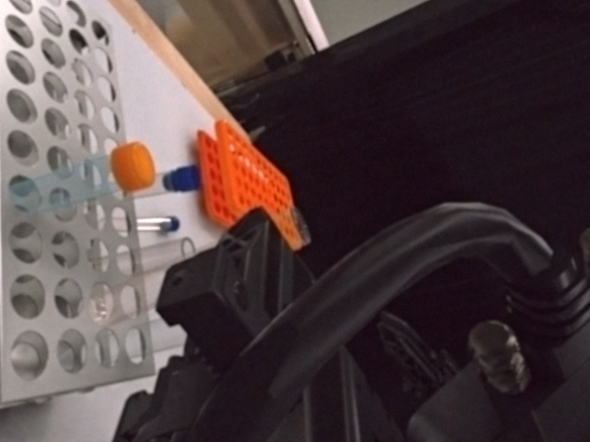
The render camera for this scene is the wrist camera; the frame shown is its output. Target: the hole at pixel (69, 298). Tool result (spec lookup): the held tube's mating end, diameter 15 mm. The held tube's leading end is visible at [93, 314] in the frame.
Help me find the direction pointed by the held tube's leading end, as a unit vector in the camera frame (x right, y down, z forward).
[-0.86, 0.42, 0.28]

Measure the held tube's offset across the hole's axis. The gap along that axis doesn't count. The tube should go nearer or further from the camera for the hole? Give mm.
Further, 6.1 mm.

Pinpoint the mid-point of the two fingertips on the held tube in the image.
[271, 229]

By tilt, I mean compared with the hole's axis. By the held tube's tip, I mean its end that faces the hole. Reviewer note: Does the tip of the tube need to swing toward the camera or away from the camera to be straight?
The tip needs to swing 3° away from the camera.

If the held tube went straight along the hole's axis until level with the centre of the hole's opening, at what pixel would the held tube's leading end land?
[64, 322]

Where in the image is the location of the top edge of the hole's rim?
[65, 278]

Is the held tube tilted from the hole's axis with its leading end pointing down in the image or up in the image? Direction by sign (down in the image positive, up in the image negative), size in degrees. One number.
7

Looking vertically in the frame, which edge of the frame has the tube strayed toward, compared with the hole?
The bottom edge

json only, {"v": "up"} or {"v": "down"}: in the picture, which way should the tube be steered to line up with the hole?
{"v": "up"}

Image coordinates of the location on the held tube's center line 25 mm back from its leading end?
[140, 293]

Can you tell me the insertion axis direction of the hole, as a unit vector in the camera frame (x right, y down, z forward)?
[-0.88, 0.31, 0.35]
